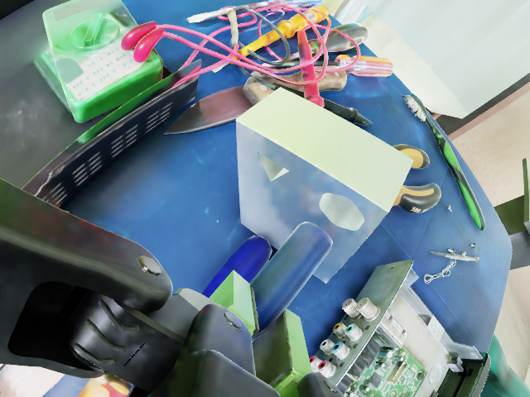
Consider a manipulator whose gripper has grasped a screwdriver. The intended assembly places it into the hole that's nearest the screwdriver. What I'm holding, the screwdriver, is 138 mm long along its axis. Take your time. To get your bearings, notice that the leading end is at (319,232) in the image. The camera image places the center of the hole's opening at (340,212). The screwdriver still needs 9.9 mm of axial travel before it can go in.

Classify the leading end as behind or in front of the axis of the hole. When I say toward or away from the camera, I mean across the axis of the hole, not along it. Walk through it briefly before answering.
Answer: Leading end at (319,232), hole at (340,212)
Gap along the axis ≈ 9.9 mm
Pushed straight in, it lands at (331,214)
Its miss has a component of 6.8 px away from the viewer
Scale that way ≈ 1.44 px/mm
Offset = 6.8 / 1.44 = 4.7 mm
So: Behind
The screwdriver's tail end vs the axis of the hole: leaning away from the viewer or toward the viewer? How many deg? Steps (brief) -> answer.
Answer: Leading end at (319,232)
30 mm back along its center line: (269,295)
If it were straight, that would be at (271,294)
The difference has a component of 2.5 px away from the viewer
At about 0.62 px/mm, that's 2.5 / 0.62 = 4.0 mm
Its tail end leans asin(4.0 / 30) = 8° that way, so its leading end points toward the viewer
So: 8 degrees away
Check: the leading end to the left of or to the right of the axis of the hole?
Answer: Left
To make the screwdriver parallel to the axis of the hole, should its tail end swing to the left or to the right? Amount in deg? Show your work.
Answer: Leading end at (319,232)
30 mm back along its center line: (269,295)
If it were straight, that would be at (271,294)
The difference has a component of 1.0 px to the left
At about 2.9 px/mm, that's 1.0 / 2.9 = 0.3 mm
Its tail end leans asin(0.3 / 30) = 1° that way, so its leading end points to the right
So: 1 degree right
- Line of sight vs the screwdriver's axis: 69 degrees
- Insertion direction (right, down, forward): [0.61, -0.65, 0.45]
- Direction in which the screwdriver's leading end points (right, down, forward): [0.63, -0.71, 0.33]
